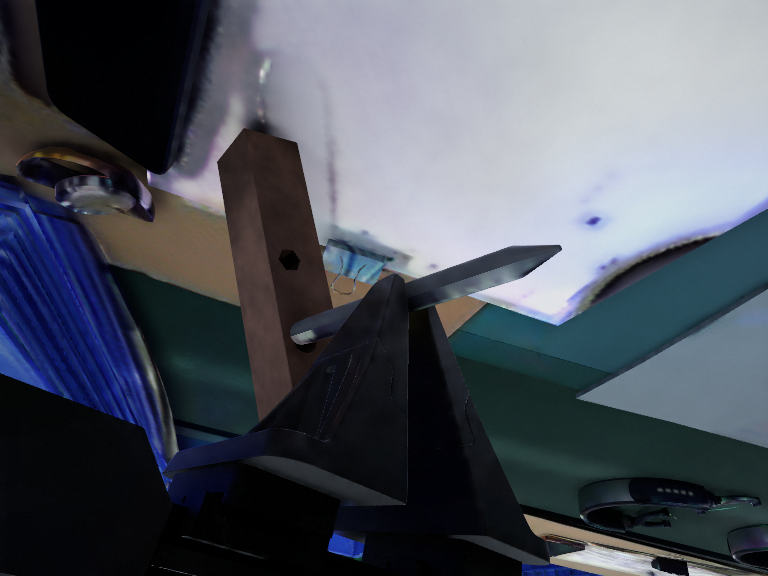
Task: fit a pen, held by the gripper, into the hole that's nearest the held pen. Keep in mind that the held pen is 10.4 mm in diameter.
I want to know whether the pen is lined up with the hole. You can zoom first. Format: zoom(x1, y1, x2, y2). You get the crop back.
zoom(270, 290, 380, 400)
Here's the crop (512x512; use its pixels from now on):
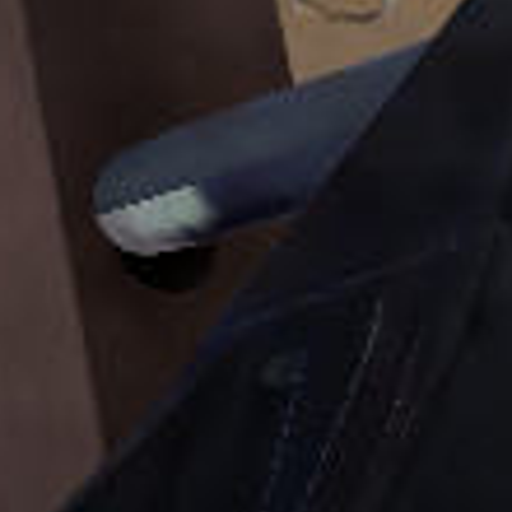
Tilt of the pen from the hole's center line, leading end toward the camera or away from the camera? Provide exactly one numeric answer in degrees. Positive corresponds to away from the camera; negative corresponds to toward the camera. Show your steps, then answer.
If it were straight, the pen would be seen about 37° from end-on
It's seen about 31° from end-on
Its back end leans 37 - 31 = 6° toward the camera, so its leading end points away from the camera
Answer: 6
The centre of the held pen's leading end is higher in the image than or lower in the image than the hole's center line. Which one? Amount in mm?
higher, 3.6 mm
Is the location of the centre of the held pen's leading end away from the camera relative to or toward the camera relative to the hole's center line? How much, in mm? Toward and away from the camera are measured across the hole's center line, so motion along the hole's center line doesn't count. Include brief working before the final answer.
Leading end at (134, 203), hole at (165, 232)
Gap along the axis ≈ 0.7 mm
Pushed straight in, it lands at (130, 206)
Its miss has a component of 18.2 px toward the camera
Scale that way ≈ 9.01 px/mm
Offset = 18.2 / 9.01 = 2.0 mm
Answer: toward, 2.0 mm
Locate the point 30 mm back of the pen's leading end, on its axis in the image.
(321, 142)
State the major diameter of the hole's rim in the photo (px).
125 px
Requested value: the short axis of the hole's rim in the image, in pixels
101 px
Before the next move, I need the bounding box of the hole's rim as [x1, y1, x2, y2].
[110, 171, 218, 293]
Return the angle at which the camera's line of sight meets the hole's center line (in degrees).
37 degrees
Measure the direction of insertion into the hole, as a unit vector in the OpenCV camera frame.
[-0.65, 0.36, 0.67]
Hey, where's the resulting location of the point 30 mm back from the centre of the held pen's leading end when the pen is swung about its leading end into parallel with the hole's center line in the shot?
(332, 95)
